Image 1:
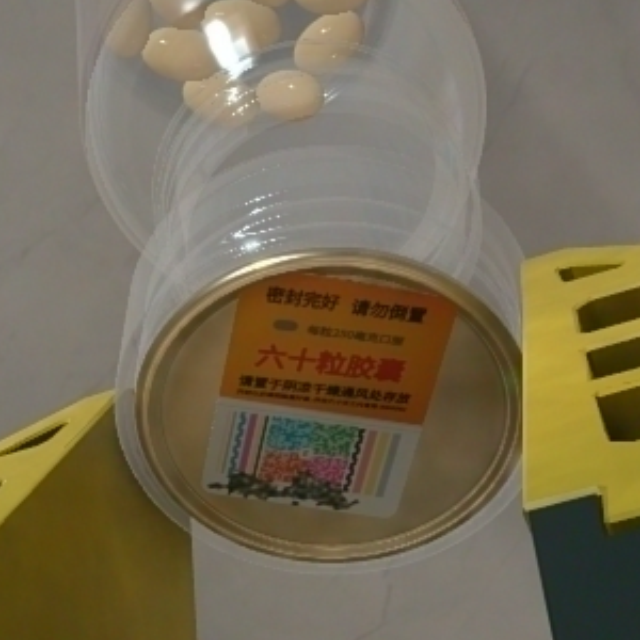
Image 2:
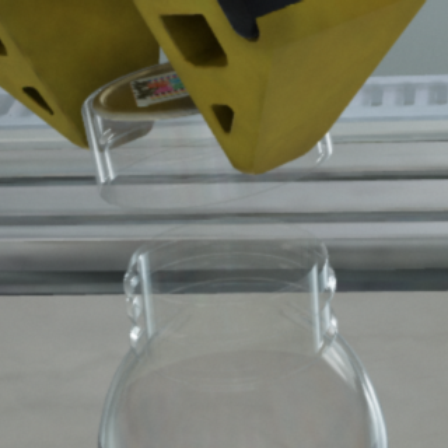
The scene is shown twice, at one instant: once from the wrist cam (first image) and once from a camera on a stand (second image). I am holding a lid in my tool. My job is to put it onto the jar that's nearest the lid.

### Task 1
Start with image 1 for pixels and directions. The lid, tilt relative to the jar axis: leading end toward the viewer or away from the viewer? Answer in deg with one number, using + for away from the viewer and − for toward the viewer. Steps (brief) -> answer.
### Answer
If it were straight, the lid would be seen about 32° from end-on
It's seen about 35° from end-on
Its back end leans 35 - 32 = 3° away from the viewer, so its leading end points toward the viewer
Answer: -3

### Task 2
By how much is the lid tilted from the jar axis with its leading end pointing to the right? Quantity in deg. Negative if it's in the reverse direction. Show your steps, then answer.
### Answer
Leading end at [332, 322]
10 mm back along its center line: [333, 386]
If it were straight, that would be at [349, 378]
The difference has a component of 17.5 px to the left
At about 11.07 px/mm, that's 17.5 / 11.07 = 1.6 mm
Its back end leans asin(1.6 / 10) = 9° that way, so its leading end points to the right
Answer: 9
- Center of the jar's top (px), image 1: [328, 245]
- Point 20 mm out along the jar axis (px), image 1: [360, 343]
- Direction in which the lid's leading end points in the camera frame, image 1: [-0.02, -0.57, 0.82]
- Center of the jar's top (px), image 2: [227, 258]
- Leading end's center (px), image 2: [215, 168]
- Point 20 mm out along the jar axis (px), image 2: [218, 147]
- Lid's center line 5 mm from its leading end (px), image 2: [209, 139]
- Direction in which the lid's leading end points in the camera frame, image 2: [0.21, 0.93, 0.32]
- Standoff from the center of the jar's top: 15.5 mm
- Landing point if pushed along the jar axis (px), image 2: [222, 253]
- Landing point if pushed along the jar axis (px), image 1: [309, 247]
